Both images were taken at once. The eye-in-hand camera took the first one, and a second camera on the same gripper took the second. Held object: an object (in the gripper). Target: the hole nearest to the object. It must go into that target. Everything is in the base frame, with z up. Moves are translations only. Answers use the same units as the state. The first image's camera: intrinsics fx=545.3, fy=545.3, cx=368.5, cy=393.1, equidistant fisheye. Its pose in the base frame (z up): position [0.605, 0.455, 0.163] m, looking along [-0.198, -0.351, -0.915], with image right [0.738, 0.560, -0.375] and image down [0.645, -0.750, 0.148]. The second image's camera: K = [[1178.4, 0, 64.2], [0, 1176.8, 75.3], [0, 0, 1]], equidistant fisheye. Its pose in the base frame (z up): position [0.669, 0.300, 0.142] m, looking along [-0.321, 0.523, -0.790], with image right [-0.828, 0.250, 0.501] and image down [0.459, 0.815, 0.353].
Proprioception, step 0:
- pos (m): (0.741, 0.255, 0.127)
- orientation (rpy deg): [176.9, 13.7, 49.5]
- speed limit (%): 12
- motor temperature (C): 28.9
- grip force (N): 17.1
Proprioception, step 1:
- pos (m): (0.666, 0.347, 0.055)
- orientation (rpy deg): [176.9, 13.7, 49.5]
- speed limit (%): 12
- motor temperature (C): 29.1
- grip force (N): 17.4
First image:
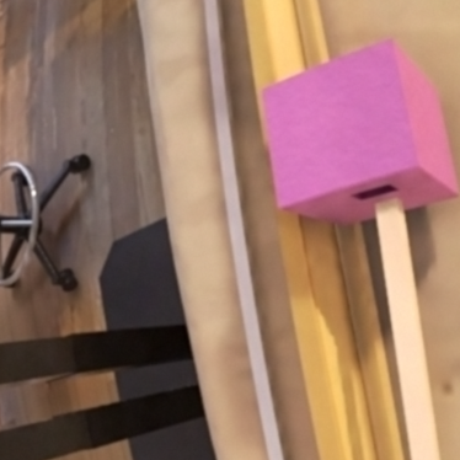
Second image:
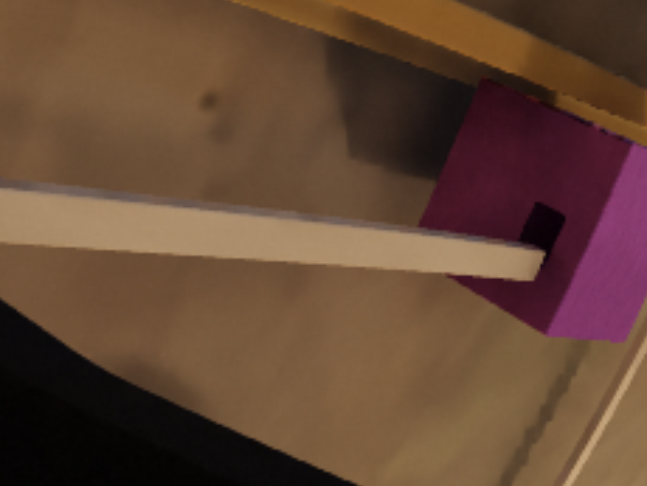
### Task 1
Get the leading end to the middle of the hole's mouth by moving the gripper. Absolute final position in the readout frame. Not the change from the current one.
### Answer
(0.660, 0.347, 0.051)
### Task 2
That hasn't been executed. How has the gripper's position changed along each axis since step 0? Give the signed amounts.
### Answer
(-0.075, 0.092, -0.072)
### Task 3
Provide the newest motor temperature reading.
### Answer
29.1 C
